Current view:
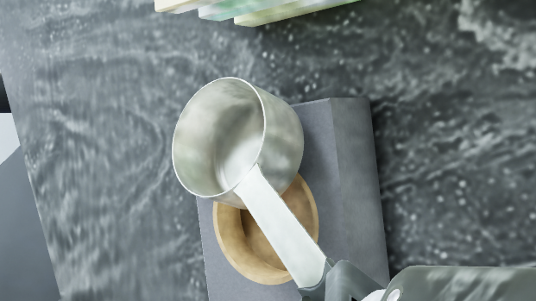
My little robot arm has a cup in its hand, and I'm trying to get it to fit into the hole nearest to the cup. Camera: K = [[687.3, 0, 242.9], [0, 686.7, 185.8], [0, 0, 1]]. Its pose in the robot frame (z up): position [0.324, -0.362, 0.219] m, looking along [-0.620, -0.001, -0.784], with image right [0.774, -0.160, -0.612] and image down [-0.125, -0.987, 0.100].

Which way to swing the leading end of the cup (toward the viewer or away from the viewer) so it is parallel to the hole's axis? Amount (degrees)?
0.0°
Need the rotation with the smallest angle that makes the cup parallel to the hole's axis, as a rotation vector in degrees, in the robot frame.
[18, 0, 0]
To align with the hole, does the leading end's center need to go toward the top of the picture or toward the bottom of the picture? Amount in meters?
0.025 m down
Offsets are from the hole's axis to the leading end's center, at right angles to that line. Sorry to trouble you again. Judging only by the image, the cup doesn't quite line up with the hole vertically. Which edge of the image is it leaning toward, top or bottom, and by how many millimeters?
Top, 25 mm
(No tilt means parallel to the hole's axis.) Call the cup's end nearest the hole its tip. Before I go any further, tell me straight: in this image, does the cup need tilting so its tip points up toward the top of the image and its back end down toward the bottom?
Yes
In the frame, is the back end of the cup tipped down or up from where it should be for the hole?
up
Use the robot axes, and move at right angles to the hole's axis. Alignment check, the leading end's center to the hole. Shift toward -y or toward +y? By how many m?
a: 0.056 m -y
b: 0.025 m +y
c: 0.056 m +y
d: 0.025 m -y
d
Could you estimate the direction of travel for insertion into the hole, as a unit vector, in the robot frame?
[0.00, 0.00, -1.00]
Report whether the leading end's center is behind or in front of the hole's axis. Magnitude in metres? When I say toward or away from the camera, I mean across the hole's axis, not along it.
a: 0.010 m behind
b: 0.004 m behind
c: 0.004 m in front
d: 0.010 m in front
d
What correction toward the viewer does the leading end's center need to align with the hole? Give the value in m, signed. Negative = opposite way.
-0.010
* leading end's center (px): (259, 154)
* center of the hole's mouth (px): (262, 220)
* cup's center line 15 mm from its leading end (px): (233, 143)
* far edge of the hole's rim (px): (217, 226)
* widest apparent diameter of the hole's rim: 119 px
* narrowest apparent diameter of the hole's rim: 95 px
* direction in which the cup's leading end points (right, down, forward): [0.63, 0.21, 0.74]
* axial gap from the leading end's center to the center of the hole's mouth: 0.009 m
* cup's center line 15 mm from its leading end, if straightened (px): (234, 156)
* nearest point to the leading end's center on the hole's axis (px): (249, 223)
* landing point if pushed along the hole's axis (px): (273, 152)
